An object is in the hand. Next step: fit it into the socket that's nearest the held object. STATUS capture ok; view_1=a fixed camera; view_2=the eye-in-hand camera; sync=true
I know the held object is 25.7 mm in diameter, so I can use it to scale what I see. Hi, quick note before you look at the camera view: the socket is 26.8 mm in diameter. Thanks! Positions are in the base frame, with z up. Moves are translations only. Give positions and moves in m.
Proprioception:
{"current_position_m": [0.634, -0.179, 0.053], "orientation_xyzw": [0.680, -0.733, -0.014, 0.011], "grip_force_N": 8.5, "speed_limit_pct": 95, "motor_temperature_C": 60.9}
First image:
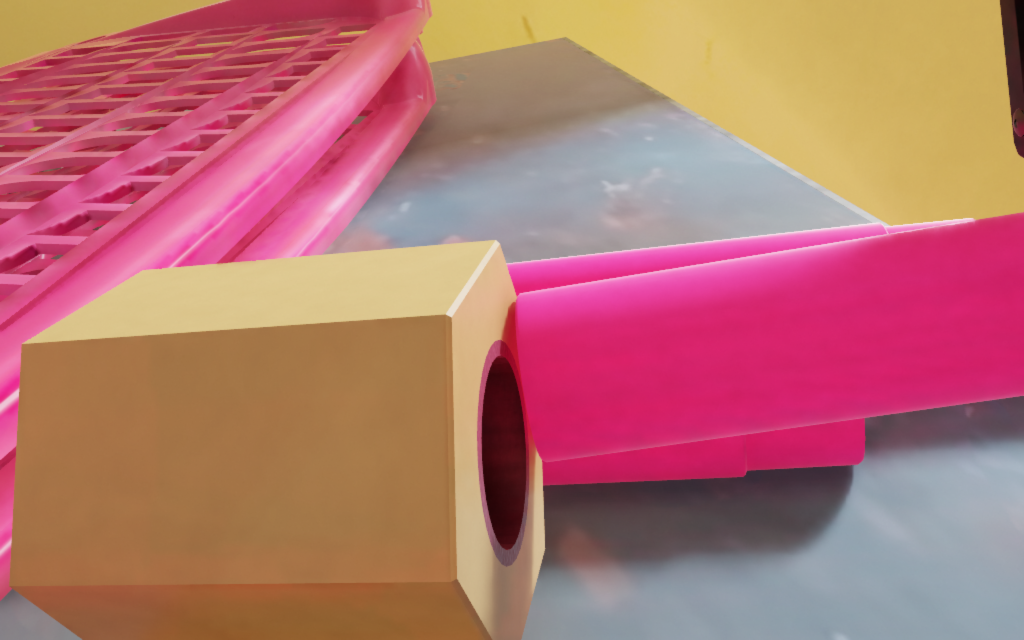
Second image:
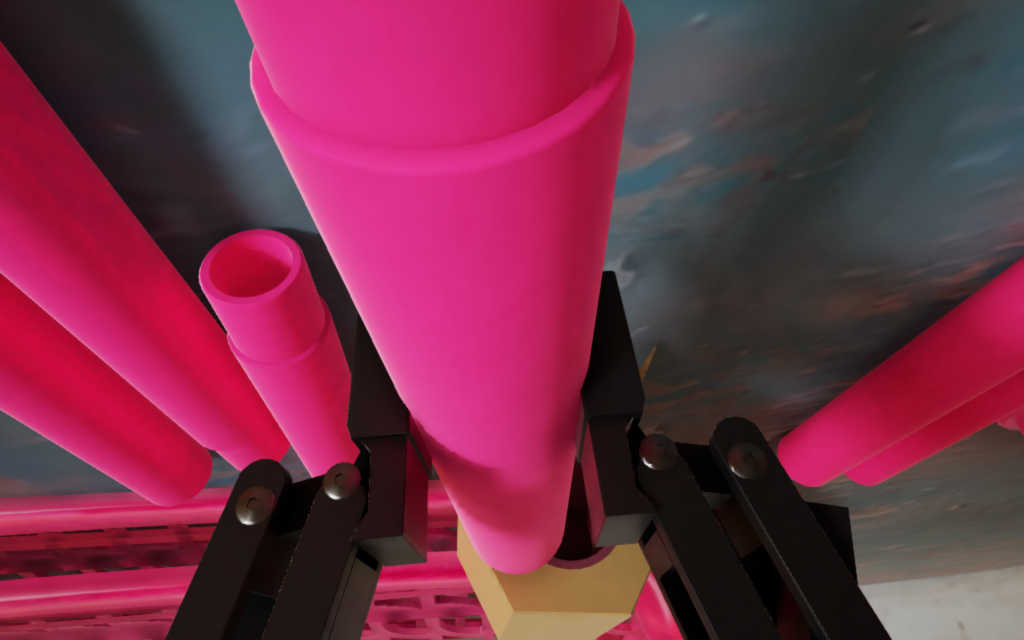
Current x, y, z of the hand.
[0.634, -0.179, 0.053]
